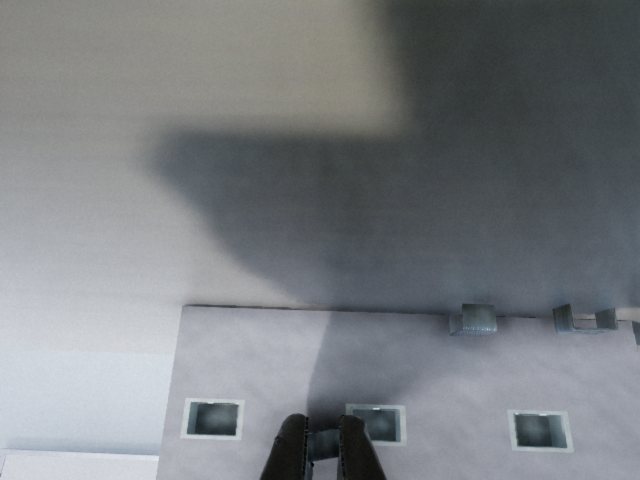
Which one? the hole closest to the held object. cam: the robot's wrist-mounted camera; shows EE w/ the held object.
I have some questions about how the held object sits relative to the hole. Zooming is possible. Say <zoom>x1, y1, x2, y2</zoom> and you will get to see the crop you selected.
<zoom>160, 190, 450, 480</zoom>
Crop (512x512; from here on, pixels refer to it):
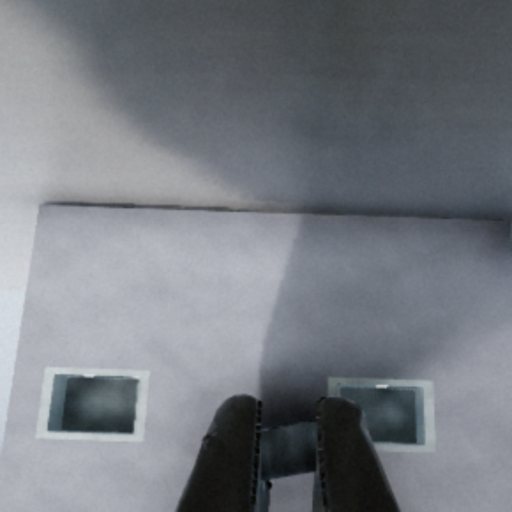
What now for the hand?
Twist the held object 11° clockwise, as seen from its back end. Shift the held object 12.4 mm to the right and 4.3 mm toward the top of the picture. Then guide it straight in.
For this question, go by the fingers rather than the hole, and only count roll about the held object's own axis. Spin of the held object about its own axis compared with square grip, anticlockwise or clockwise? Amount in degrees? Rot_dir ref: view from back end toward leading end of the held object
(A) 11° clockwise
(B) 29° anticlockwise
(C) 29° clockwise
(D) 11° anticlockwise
D
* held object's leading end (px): (288, 449)
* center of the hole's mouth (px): (380, 414)
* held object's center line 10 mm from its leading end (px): (289, 453)
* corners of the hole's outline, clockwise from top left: (337, 383), (423, 387), (425, 445), (337, 442)
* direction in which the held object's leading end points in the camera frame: [-0.01, 0.38, 0.92]
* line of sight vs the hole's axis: 7°
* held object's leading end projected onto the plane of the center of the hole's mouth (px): (288, 449)
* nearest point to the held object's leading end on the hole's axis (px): (381, 414)
